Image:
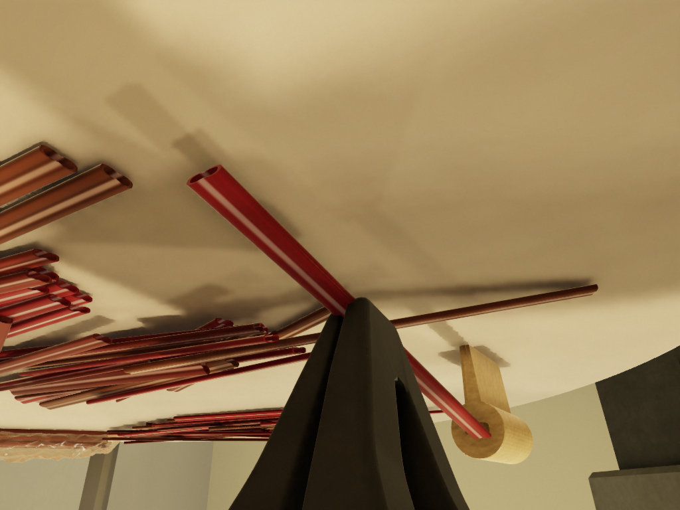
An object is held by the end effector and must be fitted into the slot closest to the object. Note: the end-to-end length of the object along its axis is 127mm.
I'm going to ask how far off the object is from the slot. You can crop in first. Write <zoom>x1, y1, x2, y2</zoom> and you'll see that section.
<zoom>440, 380, 540, 480</zoom>
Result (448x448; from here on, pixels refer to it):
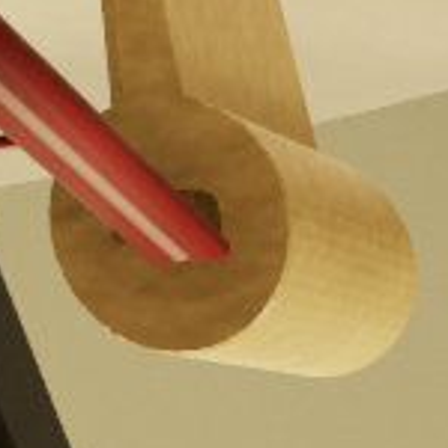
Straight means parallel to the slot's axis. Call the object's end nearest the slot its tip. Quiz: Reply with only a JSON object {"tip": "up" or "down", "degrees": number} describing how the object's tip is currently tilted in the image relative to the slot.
{"tip": "down", "degrees": 10}
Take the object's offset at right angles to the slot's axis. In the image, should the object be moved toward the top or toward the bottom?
Top
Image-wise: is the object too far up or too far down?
Too far down
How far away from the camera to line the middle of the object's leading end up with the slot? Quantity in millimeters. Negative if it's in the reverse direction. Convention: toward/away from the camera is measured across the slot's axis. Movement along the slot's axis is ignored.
3
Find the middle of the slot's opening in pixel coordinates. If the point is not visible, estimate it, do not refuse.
(164,220)
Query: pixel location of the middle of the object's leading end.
(186,249)
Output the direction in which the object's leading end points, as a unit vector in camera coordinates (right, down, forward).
[0.50, 0.54, 0.68]
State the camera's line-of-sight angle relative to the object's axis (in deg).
20°
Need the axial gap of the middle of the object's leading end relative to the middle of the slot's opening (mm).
4 mm
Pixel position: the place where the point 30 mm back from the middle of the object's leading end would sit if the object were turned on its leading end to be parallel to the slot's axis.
(23,204)
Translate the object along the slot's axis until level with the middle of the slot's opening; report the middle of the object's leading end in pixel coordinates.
(206,254)
